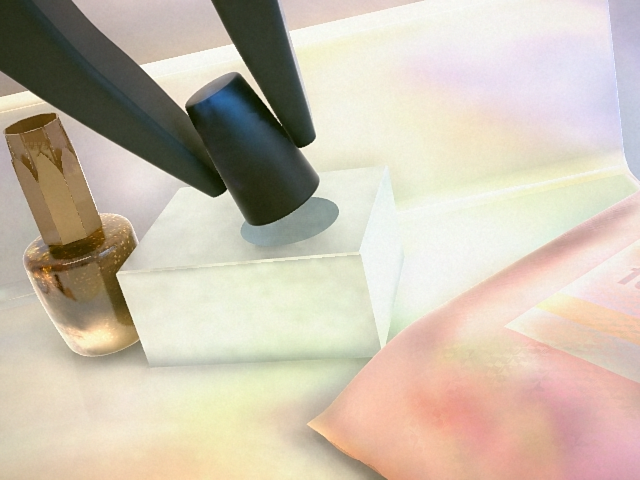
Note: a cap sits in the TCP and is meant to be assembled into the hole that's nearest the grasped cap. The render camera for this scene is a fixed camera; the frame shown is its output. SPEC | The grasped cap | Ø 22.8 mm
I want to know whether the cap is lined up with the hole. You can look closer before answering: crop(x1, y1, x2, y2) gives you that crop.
crop(100, 0, 390, 290)
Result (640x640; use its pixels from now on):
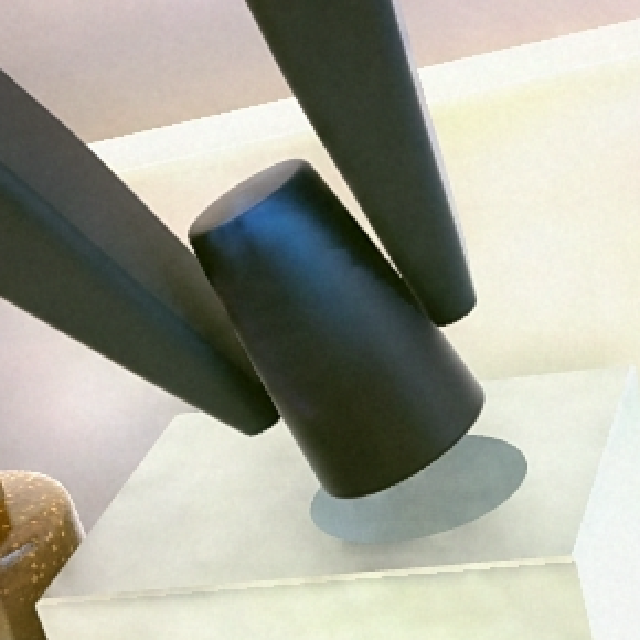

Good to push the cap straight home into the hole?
No. Swing the cap's upper end 17.6° to the right and 2.6° nearer to the camera, pivoting on its leading end. Then push it straight in.
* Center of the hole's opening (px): (418, 486)
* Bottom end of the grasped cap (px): (405, 442)
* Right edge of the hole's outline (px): (526, 459)
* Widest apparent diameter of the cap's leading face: 188 px
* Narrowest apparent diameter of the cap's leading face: 67 px
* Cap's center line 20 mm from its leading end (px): (318, 308)
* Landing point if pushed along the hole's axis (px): (417, 487)
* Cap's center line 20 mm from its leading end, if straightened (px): (367, 290)
